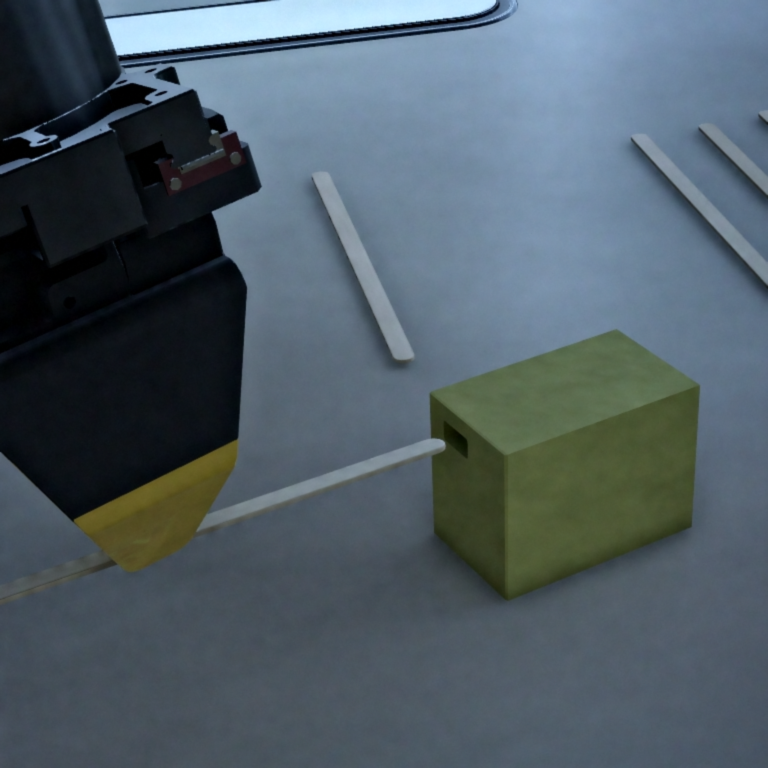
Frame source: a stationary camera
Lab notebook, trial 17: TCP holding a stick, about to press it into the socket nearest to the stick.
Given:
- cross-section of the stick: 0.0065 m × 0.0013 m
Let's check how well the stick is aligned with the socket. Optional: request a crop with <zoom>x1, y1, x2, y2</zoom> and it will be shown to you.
<zoom>280, 330, 520, 570</zoom>
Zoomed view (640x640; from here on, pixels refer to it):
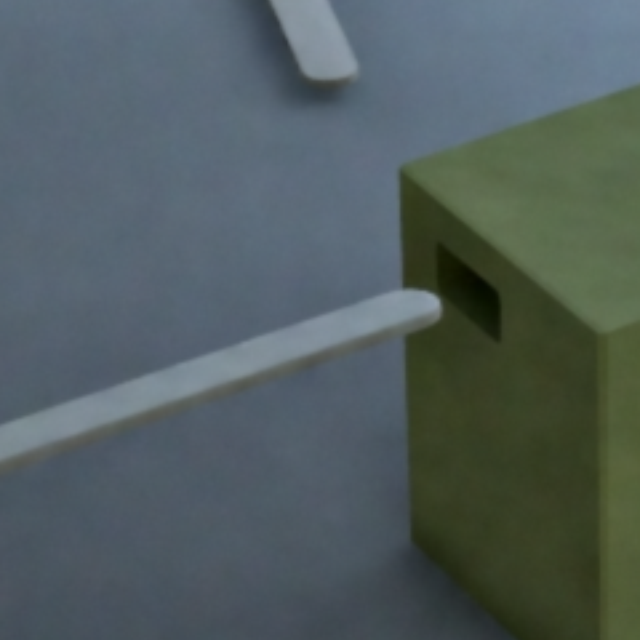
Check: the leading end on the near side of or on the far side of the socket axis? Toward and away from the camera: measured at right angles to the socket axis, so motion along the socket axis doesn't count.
Near side
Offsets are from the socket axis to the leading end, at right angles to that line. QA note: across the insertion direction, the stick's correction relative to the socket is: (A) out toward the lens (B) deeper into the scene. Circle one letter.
B
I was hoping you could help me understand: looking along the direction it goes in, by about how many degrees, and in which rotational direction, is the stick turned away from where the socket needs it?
9° counterclockwise
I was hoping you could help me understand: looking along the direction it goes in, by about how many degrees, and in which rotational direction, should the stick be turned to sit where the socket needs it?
9° clockwise
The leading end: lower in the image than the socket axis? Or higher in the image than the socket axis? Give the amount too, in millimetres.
Higher, 0.3 mm
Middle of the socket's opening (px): (468, 292)
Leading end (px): (434, 300)
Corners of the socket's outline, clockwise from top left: (435, 238), (500, 293), (501, 346), (437, 291)
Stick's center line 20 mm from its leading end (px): (231, 370)
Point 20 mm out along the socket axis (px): (271, 361)
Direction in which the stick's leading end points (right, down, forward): [0.87, -0.28, 0.41]
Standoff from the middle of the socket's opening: 7.1 mm
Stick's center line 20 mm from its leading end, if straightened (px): (232, 371)
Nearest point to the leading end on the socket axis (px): (399, 316)
